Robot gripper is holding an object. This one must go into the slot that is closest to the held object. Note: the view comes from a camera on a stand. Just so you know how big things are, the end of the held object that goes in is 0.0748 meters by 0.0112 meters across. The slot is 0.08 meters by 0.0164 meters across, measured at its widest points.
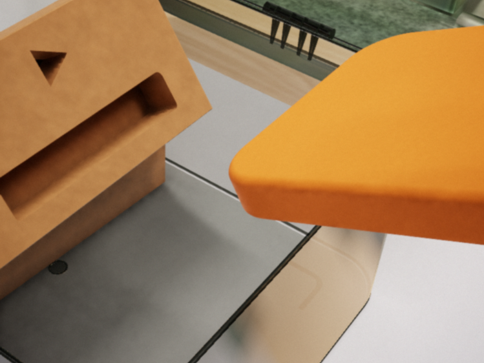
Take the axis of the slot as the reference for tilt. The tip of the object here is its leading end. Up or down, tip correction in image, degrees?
Down 4°
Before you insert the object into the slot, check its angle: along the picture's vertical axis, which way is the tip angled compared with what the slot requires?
Up
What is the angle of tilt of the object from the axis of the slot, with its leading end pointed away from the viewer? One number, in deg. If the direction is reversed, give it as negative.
-2
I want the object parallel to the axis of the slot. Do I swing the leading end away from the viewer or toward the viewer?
away
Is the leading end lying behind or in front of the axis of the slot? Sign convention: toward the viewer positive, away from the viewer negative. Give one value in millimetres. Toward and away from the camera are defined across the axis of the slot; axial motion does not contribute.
-0.4
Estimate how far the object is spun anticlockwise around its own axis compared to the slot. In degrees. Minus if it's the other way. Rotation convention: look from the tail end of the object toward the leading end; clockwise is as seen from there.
1
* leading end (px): (304, 117)
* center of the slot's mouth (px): (93, 141)
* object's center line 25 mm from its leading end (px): (380, 116)
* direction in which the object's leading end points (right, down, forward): [-0.69, -0.05, 0.73]
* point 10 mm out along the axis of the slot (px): (108, 139)
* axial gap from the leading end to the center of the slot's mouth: 106.8 mm
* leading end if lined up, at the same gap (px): (302, 117)
